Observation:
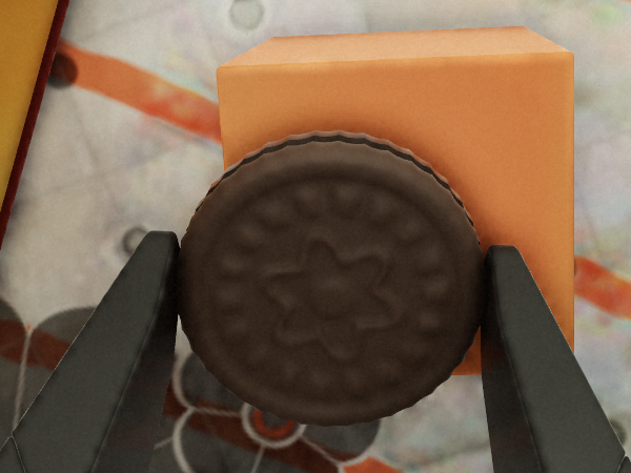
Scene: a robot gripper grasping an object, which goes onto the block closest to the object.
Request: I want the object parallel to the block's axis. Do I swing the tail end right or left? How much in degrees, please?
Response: Left, 4 degrees
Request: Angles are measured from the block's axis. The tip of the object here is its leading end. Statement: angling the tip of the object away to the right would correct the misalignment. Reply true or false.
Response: true
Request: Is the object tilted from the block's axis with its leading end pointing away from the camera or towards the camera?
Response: Towards
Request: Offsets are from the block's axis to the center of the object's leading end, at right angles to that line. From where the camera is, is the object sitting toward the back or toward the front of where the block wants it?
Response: back
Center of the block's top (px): (400, 225)
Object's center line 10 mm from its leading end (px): (330, 299)
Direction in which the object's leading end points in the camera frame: [-0.02, -0.29, 0.96]
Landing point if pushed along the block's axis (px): (336, 252)
